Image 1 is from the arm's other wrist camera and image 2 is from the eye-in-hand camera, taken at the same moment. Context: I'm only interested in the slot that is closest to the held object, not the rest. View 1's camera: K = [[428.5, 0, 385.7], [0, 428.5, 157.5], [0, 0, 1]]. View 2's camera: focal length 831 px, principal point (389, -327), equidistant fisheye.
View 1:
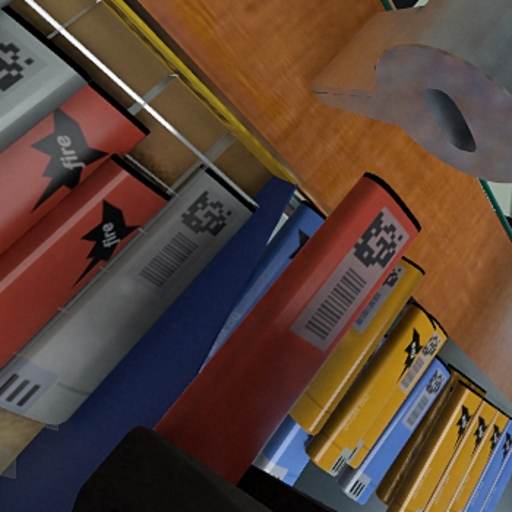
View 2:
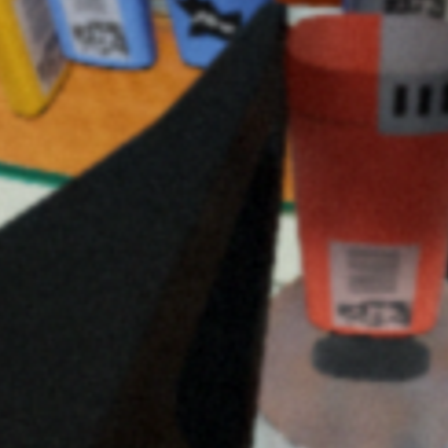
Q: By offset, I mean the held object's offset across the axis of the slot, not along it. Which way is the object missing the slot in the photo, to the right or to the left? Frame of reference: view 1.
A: It's missing it to the right.

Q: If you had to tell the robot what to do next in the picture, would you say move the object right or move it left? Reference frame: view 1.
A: I'd say move it left.
